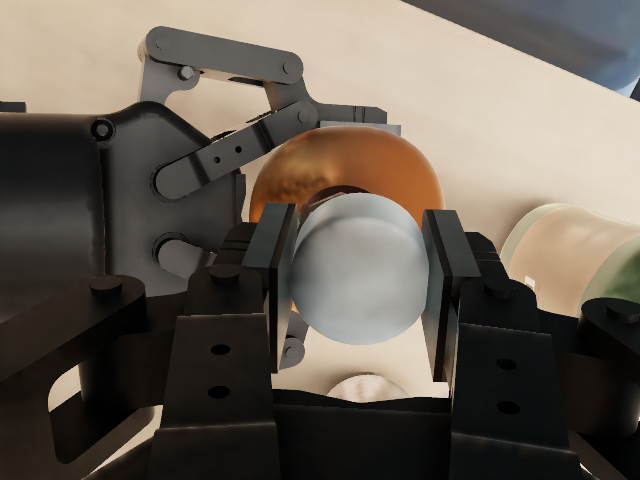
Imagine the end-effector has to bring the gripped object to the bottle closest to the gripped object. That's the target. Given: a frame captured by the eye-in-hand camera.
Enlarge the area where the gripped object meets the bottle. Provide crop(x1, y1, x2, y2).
crop(240, 140, 450, 350)
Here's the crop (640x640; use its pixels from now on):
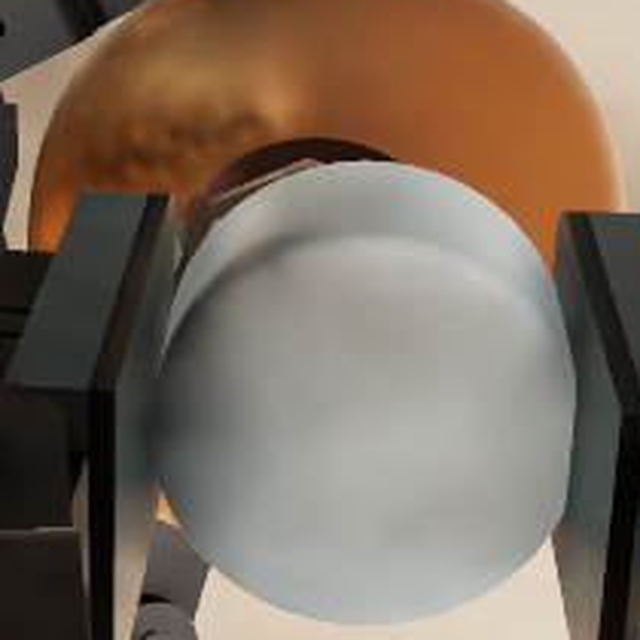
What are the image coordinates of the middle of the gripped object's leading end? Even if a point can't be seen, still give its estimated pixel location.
(365, 343)
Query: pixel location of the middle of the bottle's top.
(304, 311)
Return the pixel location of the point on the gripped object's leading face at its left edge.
(169, 342)
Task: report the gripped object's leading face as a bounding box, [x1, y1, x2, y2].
[169, 156, 564, 518]
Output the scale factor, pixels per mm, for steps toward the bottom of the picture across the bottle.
11.8
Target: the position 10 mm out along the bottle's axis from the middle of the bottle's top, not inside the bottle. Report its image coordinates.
(300, 325)
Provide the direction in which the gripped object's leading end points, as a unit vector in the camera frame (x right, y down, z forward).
[0.05, -0.38, 0.92]
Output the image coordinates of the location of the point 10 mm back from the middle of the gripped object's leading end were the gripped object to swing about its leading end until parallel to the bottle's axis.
(365, 362)
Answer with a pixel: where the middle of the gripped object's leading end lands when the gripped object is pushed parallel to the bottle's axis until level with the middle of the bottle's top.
(366, 314)
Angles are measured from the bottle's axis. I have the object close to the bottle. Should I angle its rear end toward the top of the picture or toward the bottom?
Top
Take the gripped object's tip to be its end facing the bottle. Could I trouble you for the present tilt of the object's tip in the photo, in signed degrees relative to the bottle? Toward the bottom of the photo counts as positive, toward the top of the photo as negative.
-16°
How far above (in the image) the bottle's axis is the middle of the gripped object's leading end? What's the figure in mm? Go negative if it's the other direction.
0
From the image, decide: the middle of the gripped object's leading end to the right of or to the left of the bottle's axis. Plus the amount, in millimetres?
5 mm right
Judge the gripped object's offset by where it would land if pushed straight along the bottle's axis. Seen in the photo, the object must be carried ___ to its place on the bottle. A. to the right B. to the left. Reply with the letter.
B
